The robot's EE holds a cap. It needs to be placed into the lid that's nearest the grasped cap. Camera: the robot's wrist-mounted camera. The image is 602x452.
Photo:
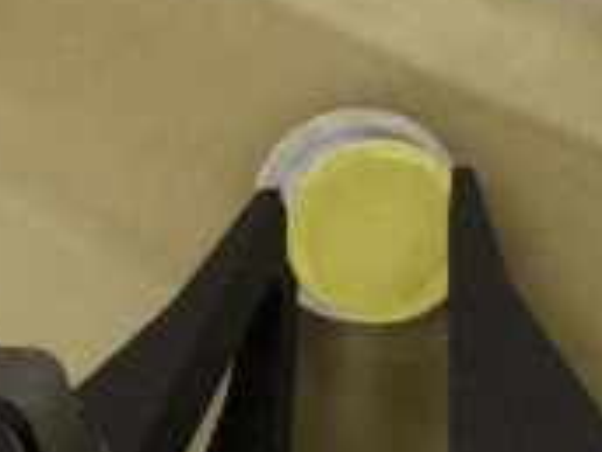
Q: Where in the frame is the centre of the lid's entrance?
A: (356, 212)
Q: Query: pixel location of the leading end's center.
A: (386, 239)
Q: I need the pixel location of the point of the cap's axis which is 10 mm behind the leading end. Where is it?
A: (374, 227)
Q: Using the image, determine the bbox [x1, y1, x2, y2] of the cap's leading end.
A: [302, 156, 473, 323]
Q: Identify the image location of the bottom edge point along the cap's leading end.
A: (387, 324)
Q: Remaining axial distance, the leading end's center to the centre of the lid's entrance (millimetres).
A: Can't tell exactly when looking along the axis: about 0 to 14 mm. A side view would help.
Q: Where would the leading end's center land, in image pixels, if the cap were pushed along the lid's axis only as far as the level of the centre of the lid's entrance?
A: (391, 245)
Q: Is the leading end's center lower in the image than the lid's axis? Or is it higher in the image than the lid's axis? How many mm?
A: Lower, 6.5 mm
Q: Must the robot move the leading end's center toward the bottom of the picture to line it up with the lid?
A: No
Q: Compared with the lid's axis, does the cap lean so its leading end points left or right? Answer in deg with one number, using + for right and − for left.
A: 5
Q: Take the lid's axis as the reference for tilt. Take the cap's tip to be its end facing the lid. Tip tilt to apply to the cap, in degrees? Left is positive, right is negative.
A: +5°
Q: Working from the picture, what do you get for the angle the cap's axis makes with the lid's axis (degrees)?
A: 7°
